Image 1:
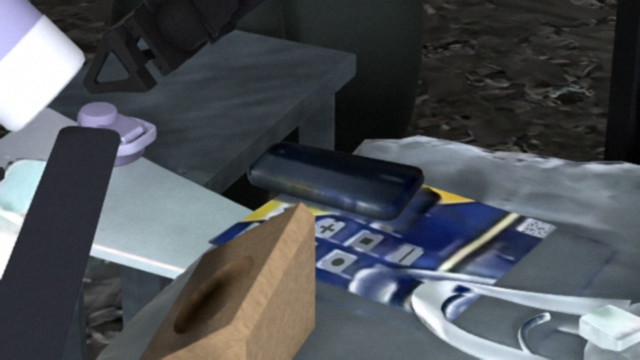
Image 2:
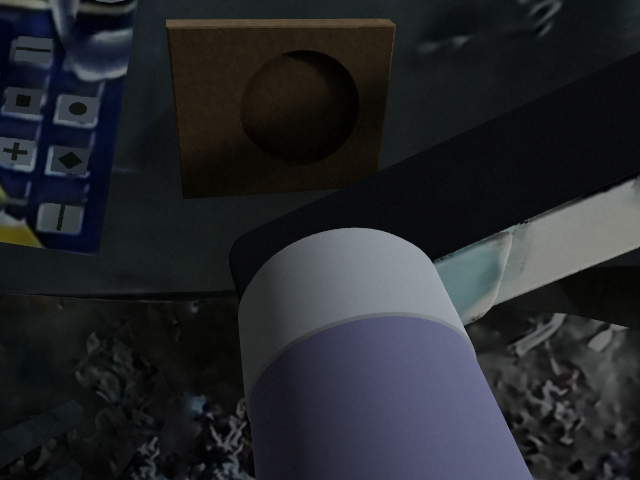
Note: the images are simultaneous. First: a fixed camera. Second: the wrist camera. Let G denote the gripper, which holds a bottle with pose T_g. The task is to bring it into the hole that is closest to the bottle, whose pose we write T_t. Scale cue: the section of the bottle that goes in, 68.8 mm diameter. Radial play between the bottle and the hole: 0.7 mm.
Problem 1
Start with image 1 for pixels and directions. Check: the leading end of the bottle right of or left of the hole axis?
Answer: right

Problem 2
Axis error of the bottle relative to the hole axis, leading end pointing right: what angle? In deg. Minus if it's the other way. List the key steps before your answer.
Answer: Leading end at (51, 96)
30 mm back along its center line: (17, 64)
If it were straight, that would be at (18, 62)
The difference has a component of 2.3 px left
At about 1.59 px/mm, that's 2.3 / 1.59 = 1.4 mm
Its back end leans asin(1.4 / 30) = 3° that way, so its leading end points right
Final answer: 3

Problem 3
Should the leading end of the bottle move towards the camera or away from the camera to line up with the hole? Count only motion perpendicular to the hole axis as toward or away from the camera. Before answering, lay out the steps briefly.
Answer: Image 1: leading end at (51, 96), hole at (213, 294)
Image 2: leading end at (337, 297), hole at (300, 111)
Let g be the gap along the axis, d the offset away from image 1's camera, and s the offset to the right in image 1
s ≈ 13.5 mm
In image 1 it looks 161.4 mm out along the axis: 0.96 g + 0.29 d = 161.4
In image 2 it looks -16.5 mm across the axis (right is positive): -0.94 d - 0.35 s = -16.5
Solving: g = 164.3 mm, d = 12.5 mm
Final answer: towards

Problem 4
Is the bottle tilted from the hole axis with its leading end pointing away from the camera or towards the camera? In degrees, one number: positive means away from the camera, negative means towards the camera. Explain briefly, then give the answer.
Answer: If it were straight, the bottle would be seen about 81° from end-on
It's seen about 87° from end-on
Its back end leans 87 - 81 = 6° away from the camera, so its leading end points towards the camera
Final answer: -6
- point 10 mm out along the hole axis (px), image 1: (203, 283)
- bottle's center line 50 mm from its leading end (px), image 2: (372, 425)
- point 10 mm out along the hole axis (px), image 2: (303, 118)
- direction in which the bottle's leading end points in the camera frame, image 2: [-0.18, -0.65, 0.74]
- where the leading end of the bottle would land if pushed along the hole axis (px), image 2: (269, 112)
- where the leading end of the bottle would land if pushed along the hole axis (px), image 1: (224, 276)

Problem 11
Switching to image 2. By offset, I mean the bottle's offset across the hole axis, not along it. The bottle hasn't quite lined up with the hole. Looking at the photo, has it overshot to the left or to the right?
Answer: It has overshot to the left.

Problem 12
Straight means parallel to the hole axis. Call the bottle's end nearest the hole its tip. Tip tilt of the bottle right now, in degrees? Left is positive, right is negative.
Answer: -4°

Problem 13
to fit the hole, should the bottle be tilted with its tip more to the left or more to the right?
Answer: left
